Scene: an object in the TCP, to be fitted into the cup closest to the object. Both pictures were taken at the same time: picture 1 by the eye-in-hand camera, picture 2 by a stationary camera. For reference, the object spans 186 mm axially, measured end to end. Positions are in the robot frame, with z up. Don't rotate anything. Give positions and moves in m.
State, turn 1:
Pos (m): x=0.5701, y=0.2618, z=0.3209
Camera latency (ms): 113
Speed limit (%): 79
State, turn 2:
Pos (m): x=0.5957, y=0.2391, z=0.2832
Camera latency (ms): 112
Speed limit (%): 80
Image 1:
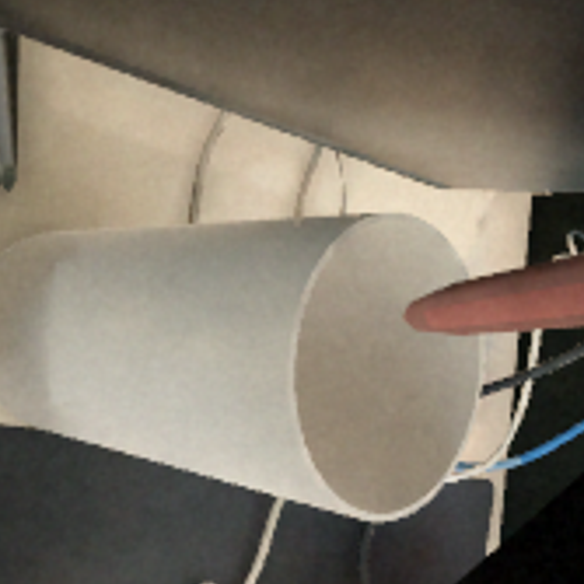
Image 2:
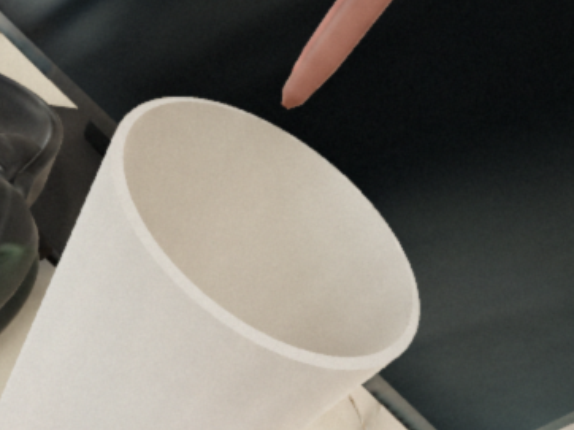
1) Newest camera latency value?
112 ms
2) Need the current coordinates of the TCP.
x=0.5957, y=0.2391, z=0.2832
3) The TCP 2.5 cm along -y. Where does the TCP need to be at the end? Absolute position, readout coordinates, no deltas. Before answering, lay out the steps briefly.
Now at x=0.5957, y=0.2391, z=0.2832
Move by x=0.0000, y=-0.0250, z=0.0000
x: 0.5957 + 0.0000 = 0.5957
y: 0.2391 - 0.0250 = 0.2141
z: 0.2832 + 0.0000 = 0.2832
So: x=0.5957, y=0.2141, z=0.2832
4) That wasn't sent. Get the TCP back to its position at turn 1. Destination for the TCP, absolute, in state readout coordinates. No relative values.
x=0.5701, y=0.2618, z=0.3209
